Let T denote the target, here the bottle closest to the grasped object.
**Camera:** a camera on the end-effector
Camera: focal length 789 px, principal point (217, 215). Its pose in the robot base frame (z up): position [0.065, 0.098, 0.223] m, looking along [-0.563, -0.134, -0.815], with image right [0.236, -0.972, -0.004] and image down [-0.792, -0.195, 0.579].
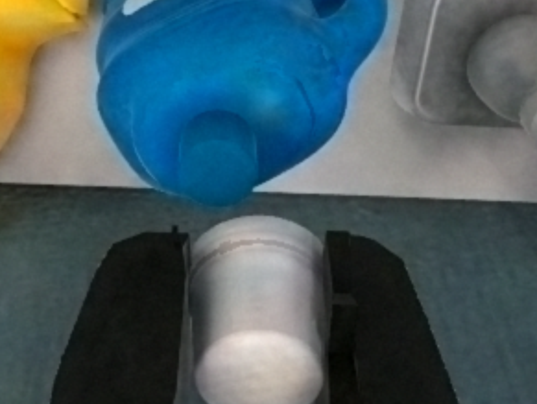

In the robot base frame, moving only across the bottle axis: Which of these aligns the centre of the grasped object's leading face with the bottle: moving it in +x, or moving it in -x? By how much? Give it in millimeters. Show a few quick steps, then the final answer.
Move right ≈ -6.7 mm, along [0.27, -0.96, 0.00]
Move away from the camera ≈ -4.1 mm, along [-0.96, -0.27, 0.00]
x: -6.7 × 0.27 + -4.1 × -0.96 = 2.1 mm
Answer: +x, 2.1 mm
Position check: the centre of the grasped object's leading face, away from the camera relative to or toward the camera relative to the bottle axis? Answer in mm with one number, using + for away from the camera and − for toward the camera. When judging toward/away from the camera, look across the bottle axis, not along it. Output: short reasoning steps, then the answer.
Leading end at (257, 273), bottle at (217, 175)
Gap along the axis ≈ 24.6 mm
Pushed straight on, it lands at (253, 192)
Its miss has a component of 17.7 px away from the camera
Scale that way ≈ 4.35 px/mm
Offset = 17.7 / 4.35 = 4.1 mm
Answer: 4.1
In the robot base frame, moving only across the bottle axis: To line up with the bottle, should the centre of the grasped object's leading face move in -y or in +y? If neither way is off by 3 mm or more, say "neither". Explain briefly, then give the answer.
Move right ≈ -6.7 mm, along [0.27, -0.96, 0.00]
Move away from the camera ≈ -4.1 mm, along [-0.96, -0.27, 0.00]
y: -6.7 × -0.96 + -4.1 × -0.27 = 7.5 mm
Answer: +y
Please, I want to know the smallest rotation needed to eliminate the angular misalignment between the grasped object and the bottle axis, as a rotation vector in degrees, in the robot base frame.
[2, 1, 0]
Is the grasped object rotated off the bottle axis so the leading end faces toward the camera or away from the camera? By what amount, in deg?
0°
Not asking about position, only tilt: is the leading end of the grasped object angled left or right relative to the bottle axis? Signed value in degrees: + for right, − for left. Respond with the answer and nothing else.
2
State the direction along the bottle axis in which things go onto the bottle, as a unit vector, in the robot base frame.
[0.00, 0.00, -1.00]
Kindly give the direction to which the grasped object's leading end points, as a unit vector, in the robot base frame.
[0.01, -0.03, -1.00]
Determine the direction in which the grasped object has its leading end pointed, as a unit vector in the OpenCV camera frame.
[0.03, -0.58, 0.81]
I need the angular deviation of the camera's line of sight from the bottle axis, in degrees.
32°
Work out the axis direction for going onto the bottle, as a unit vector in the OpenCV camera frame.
[0.00, -0.58, 0.82]
